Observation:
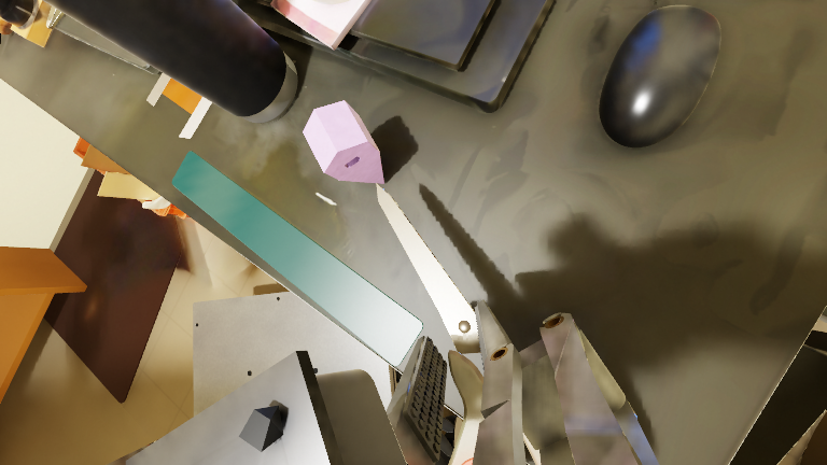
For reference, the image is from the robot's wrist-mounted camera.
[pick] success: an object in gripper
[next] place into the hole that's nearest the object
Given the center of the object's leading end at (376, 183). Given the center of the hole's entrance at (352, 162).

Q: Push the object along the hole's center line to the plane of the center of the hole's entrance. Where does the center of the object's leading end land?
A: (362, 156)

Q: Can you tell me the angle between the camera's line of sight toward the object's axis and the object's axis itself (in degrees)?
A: 59.1°

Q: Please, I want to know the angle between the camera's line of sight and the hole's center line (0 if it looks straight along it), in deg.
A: 60.3°

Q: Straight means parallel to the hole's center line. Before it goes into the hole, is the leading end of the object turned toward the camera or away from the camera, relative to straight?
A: away

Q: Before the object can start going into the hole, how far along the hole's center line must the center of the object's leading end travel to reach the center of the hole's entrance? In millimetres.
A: 22.7 mm

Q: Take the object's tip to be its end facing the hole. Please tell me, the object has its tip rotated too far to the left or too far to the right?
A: Too far to the right.

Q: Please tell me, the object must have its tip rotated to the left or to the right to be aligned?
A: To the left.

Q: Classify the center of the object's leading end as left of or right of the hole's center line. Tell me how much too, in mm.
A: right, 7.6 mm

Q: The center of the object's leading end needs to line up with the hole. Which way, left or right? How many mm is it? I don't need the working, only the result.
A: left, 7.6 mm

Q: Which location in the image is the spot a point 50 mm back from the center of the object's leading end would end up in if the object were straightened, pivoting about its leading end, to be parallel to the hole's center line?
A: (411, 245)

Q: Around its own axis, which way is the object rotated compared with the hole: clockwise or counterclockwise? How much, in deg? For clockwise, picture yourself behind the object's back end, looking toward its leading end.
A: Can't tell exactly from this view: somewhere between 10.0° clockwise and 32.0° counterclockwise. I'd look again from closer, or from another side.
